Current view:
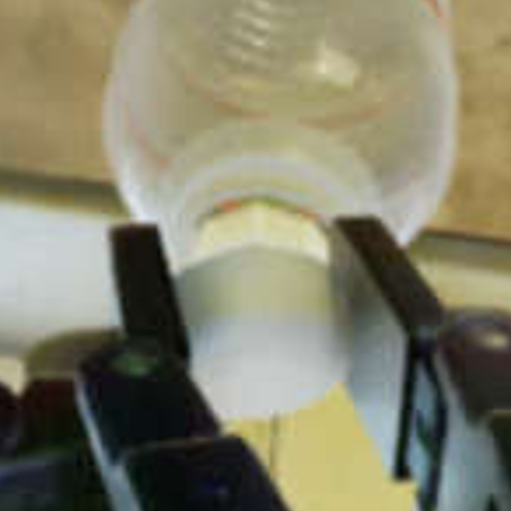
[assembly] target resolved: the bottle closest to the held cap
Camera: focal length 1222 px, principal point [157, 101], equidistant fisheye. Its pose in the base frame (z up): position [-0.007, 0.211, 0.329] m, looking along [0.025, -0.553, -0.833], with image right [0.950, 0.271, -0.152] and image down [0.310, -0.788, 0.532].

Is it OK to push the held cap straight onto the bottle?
Not yet. Swing the held cap's rear end 14° to the left and 11° nearer to the camera, pivoting on its leading end. Shift the held cap 3.3 mm further from the camera. Then slide it straight on.

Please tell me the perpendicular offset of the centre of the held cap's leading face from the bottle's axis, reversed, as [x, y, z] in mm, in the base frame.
[2.1, -3.0, 0.0]

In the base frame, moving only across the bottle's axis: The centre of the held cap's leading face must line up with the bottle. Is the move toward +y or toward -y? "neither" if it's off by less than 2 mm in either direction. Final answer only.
-y

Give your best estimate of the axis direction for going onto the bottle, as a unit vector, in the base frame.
[0.00, 0.00, -1.00]

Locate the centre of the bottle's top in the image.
[258, 294]

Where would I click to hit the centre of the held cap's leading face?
[247, 309]

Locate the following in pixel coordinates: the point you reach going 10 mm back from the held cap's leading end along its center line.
[256, 367]

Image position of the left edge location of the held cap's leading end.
[147, 315]

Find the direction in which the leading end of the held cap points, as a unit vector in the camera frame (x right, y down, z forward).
[-0.09, -0.69, 0.72]

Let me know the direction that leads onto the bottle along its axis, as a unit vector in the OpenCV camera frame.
[0.15, -0.53, 0.83]

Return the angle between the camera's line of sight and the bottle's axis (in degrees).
42

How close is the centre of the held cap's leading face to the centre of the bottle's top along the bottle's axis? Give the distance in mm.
7.3 mm

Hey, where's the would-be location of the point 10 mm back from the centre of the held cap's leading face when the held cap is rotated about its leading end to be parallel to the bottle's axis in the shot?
[240, 358]

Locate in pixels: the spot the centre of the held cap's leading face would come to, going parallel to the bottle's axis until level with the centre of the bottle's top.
[251, 276]

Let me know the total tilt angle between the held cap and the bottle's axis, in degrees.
18
